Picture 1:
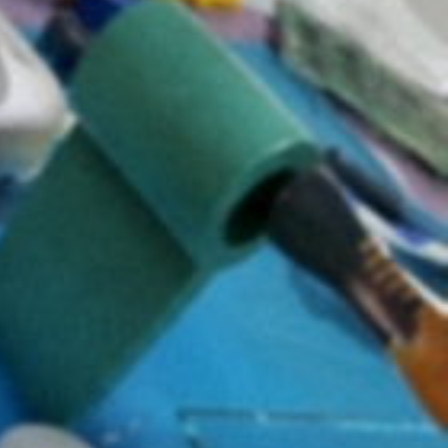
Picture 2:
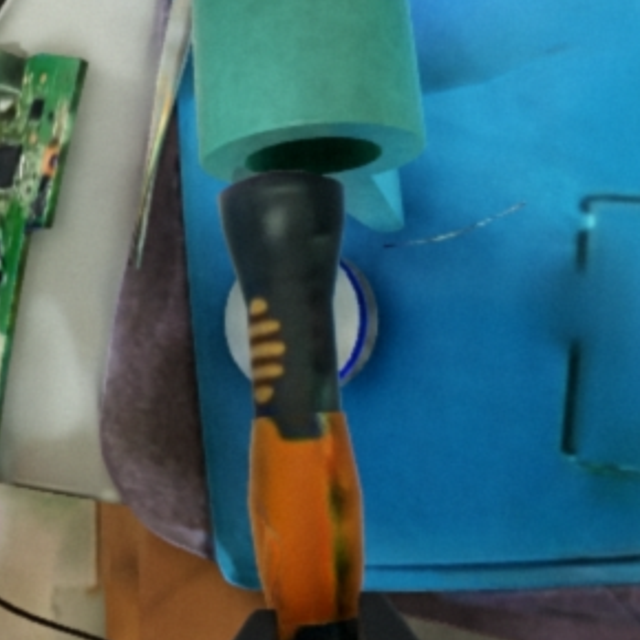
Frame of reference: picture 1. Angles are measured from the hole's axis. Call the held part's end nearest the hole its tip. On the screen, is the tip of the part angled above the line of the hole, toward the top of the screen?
No
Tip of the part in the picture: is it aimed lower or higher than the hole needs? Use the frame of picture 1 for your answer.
lower
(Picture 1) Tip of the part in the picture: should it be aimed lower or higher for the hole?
higher
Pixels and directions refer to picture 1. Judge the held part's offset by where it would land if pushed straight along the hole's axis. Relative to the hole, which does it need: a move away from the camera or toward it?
away
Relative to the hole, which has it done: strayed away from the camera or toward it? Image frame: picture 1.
toward
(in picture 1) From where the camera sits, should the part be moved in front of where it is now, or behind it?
behind
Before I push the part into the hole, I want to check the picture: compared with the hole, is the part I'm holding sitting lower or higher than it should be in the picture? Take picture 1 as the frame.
higher
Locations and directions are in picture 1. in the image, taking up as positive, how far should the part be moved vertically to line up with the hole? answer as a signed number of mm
-5.5 mm
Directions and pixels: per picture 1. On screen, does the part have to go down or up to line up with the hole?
Down
